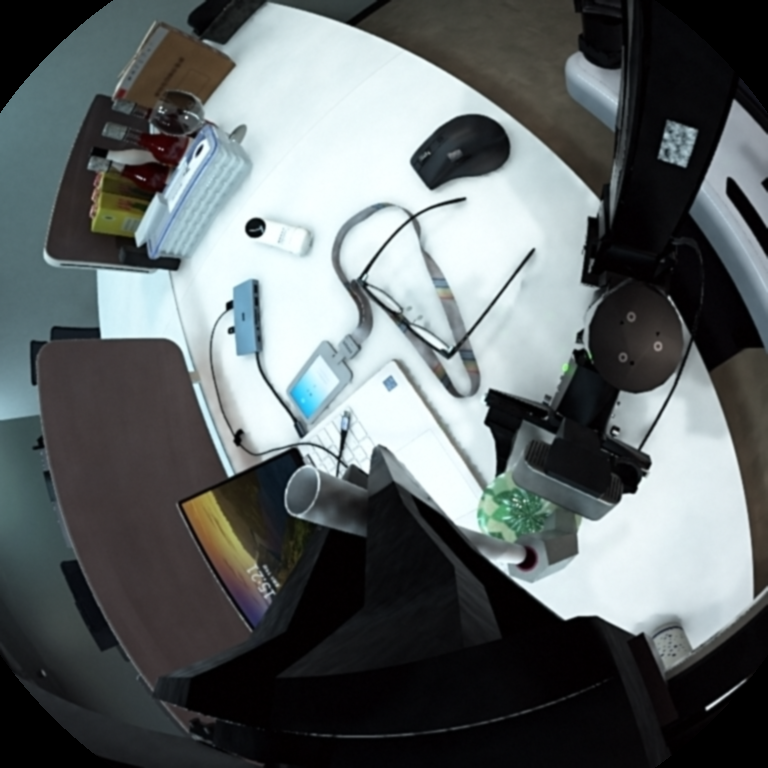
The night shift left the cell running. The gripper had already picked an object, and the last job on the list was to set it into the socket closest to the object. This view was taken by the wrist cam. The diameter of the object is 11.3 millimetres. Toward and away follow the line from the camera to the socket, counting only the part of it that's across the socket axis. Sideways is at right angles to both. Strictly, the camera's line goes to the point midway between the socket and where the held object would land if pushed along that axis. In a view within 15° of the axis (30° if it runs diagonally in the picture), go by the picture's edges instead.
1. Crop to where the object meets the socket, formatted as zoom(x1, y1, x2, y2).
zoom(450, 500, 550, 600)
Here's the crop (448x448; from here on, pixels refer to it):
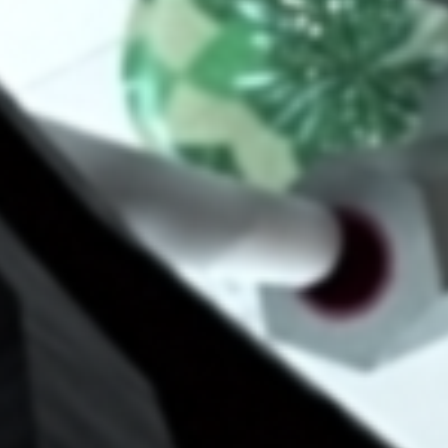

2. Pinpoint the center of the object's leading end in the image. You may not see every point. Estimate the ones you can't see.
(300, 243)

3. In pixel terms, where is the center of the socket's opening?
(341, 263)

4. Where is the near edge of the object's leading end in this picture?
(341, 233)

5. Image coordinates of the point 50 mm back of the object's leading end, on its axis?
(166, 214)

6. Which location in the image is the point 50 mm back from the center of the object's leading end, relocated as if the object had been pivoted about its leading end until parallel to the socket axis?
(74, 287)

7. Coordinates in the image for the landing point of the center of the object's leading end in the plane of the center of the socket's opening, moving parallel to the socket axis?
(313, 239)

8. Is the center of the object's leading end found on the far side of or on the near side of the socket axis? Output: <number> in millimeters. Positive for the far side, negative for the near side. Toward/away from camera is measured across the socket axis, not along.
3.3

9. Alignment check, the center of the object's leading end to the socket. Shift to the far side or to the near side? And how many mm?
near side, 3.3 mm

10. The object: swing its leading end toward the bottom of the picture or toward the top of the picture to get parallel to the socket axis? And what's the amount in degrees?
up, 6 degrees

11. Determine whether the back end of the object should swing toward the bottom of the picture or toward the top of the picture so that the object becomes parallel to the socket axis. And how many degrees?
down, 6 degrees

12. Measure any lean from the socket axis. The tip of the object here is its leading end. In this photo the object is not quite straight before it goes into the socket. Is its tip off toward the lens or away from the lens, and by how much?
Away from the lens, 14°

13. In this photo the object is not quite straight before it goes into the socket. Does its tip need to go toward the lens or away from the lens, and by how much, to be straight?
Toward the lens, 14°
